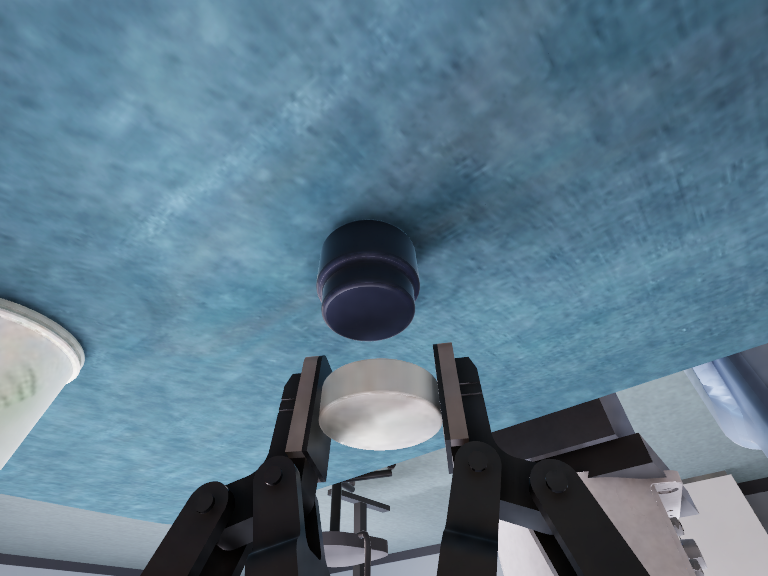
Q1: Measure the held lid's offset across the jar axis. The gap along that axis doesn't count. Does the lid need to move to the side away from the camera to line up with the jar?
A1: No

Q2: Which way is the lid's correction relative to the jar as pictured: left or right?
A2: Left

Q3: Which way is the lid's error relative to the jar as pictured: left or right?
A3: Right
